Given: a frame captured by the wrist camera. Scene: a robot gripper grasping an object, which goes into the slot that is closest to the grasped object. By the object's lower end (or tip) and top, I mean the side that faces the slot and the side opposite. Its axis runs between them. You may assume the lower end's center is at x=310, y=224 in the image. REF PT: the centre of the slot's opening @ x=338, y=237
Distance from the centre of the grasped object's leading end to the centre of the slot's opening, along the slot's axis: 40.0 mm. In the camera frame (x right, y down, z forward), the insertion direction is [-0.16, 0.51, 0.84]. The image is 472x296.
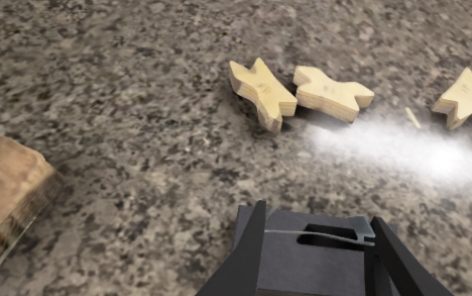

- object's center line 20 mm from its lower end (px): x=319, y=224
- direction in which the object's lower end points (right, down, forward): [-0.18, 0.22, 0.96]
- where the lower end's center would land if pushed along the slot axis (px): x=297, y=247
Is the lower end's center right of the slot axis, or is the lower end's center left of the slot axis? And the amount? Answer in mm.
left, 23 mm
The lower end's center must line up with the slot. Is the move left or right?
right
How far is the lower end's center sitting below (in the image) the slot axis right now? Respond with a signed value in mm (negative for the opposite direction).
7
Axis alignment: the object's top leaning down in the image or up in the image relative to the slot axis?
down
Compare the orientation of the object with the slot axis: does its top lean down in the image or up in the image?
down
